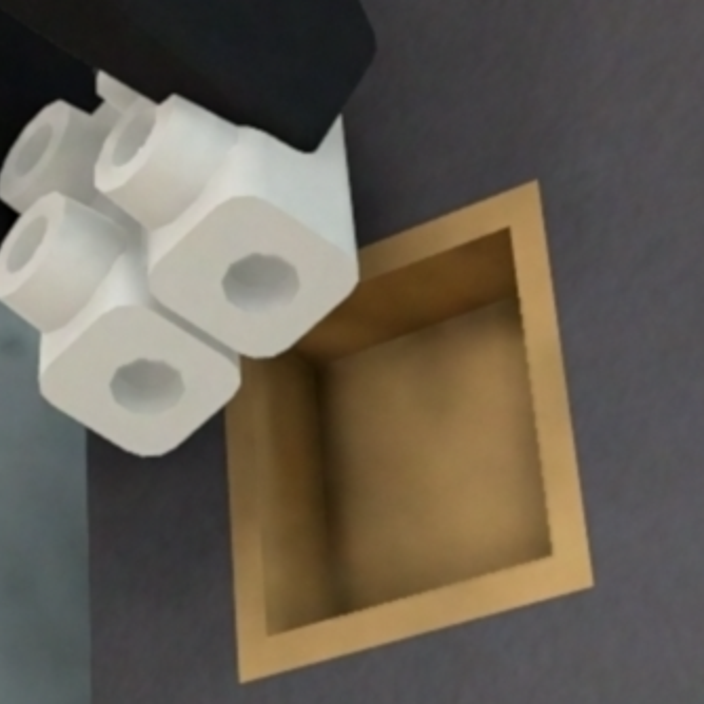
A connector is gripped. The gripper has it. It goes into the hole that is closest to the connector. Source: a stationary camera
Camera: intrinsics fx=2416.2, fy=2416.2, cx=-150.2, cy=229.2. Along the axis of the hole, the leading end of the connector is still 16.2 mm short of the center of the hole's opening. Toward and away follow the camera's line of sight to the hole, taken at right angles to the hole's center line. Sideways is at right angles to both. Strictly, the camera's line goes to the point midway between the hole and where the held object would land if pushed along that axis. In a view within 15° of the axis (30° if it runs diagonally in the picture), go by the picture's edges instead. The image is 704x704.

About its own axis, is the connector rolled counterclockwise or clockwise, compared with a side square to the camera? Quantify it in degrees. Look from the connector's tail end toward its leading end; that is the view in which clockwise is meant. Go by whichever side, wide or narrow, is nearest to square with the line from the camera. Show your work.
Across its leading end, its midline runs from (154, 347) to (358, 159)
Square to the camera, that would run from (167, 384) to (339, 128)
So it's rolled about 29° clockwise
Final answer: clockwise, 29°
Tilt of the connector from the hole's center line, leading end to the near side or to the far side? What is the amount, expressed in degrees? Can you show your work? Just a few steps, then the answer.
Leading end at (253, 256)
10 mm back along its center line: (135, 179)
If it were straight, that would be at (162, 195)
The difference has a component of 37.9 px to the far side
At about 10.61 px/mm, that's 37.9 / 10.61 = 3.6 mm
Its tail end leans asin(3.6 / 10) = 21° that way, so its leading end points to the near side
Final answer: near side, 21°
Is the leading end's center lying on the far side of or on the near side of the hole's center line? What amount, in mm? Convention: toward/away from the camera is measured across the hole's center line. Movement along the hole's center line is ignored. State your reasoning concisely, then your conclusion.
Leading end at (253, 256), hole at (388, 431)
Gap along the axis ≈ 16.2 mm
Pushed straight in, it lands at (387, 347)
Its miss has a component of 48.4 px to the far side
Scale that way ≈ 11.26 px/mm
Offset = 48.4 / 11.26 = 4.3 mm
Final answer: far side, 4.3 mm
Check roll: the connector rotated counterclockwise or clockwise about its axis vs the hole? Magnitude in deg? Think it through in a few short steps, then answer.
Across its leading end, its midline runs from (154, 347) to (358, 159)
Matched to the hole, that would run from (157, 323) to (358, 184)
So it's rolled about 14° counterclockwise
Final answer: counterclockwise, 14°
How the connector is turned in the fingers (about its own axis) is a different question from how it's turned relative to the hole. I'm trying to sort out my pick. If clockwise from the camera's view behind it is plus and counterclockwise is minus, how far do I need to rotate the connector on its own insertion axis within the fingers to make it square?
15°
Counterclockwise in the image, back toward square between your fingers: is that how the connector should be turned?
No
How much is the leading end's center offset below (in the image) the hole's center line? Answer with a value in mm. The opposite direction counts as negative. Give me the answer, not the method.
-4.8
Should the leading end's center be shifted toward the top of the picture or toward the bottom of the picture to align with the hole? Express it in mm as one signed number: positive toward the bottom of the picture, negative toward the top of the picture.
4.8
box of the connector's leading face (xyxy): [154, 58, 372, 464]
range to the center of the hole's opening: 17.2 cm
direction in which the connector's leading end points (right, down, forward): [0.81, 0.51, 0.29]
